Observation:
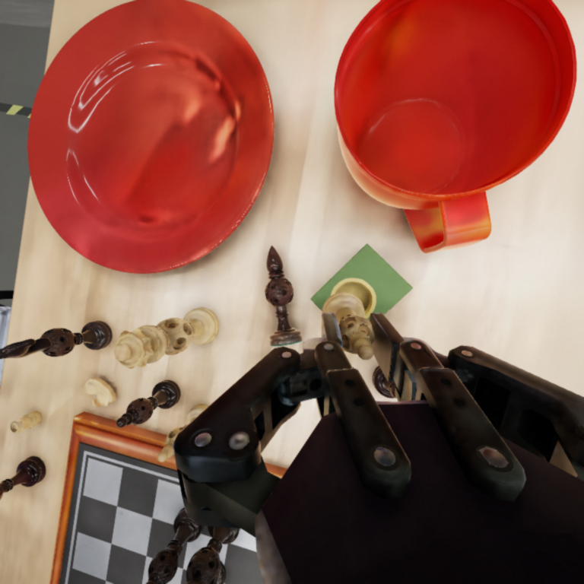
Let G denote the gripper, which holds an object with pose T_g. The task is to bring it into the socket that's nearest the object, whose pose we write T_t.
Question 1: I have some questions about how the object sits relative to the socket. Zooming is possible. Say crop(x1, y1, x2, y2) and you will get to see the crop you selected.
crop(280, 270, 400, 390)
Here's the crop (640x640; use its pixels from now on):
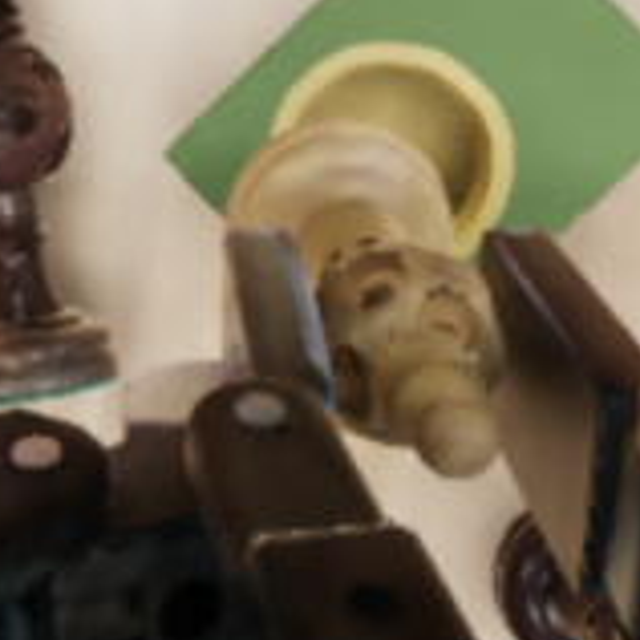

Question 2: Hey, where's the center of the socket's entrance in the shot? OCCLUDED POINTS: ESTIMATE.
x=389, y=161

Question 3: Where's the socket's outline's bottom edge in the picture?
x=388, y=262

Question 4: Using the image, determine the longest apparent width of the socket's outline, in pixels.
207 px

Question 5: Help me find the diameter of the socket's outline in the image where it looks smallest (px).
198 px

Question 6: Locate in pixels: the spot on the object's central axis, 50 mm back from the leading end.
x=420, y=382

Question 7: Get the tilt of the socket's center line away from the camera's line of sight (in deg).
5°

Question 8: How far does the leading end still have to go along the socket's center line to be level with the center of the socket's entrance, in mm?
Can't tell exactly when looking along the axis: about 19 to 42 mm. A side view would settle it.

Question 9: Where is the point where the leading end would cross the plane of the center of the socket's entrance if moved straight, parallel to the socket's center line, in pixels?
x=328, y=205

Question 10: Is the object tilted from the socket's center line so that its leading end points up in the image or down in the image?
up

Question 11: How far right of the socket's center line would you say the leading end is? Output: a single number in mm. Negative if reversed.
-9.0

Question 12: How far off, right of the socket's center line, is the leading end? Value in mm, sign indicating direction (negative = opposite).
-9.0

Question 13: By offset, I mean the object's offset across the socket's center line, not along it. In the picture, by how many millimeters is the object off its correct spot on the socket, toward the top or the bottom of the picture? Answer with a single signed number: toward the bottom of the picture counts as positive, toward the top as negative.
+6.8 mm

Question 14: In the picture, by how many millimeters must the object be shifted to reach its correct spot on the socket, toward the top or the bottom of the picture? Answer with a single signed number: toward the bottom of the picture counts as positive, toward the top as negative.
-6.8 mm

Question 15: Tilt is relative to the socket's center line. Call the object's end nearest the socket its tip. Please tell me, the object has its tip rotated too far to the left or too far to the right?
Too far to the left.

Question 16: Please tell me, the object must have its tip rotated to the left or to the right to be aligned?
To the right.
